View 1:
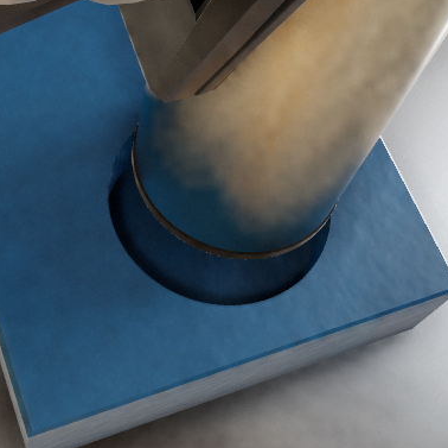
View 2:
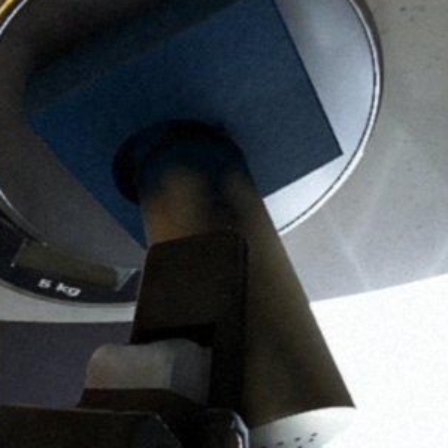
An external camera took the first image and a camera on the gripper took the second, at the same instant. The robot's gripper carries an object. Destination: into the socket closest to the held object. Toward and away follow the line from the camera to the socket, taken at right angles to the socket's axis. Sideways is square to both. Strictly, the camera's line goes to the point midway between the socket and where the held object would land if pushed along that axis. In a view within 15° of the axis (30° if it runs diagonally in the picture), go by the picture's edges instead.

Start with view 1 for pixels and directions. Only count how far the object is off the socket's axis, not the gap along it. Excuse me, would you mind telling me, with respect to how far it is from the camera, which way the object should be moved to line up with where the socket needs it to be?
Nearer the camera
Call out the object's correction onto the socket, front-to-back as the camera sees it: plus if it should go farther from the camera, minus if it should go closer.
-5.3 mm
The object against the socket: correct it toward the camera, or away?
toward the camera
